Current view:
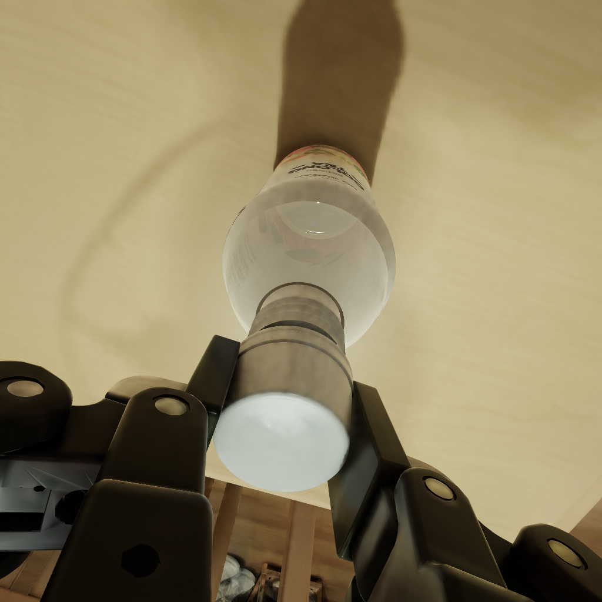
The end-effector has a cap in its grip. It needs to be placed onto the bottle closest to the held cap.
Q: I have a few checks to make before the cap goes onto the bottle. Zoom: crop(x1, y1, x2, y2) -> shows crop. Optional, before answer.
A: crop(200, 290, 410, 500)
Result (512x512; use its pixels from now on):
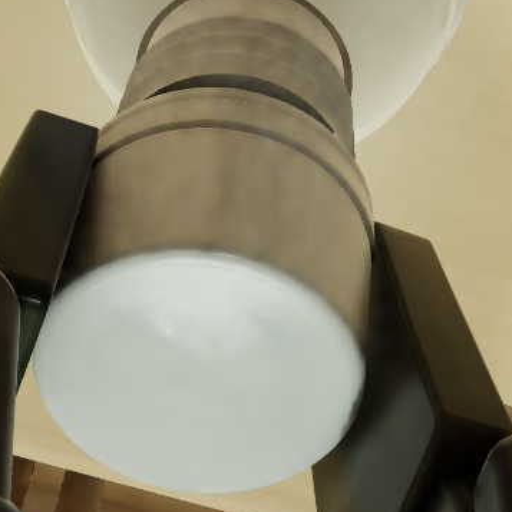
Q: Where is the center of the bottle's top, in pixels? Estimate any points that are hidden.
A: [228, 177]
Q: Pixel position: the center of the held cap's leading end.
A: [219, 217]
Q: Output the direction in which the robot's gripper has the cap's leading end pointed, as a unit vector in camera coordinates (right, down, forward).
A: [0.06, -0.45, 0.89]
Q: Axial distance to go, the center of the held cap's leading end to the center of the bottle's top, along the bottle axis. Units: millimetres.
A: 0.5 mm
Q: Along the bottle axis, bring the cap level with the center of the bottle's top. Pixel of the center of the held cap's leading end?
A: [219, 215]
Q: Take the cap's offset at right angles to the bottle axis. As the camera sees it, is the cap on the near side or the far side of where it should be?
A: the far side
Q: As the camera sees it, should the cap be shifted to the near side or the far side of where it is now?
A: the near side
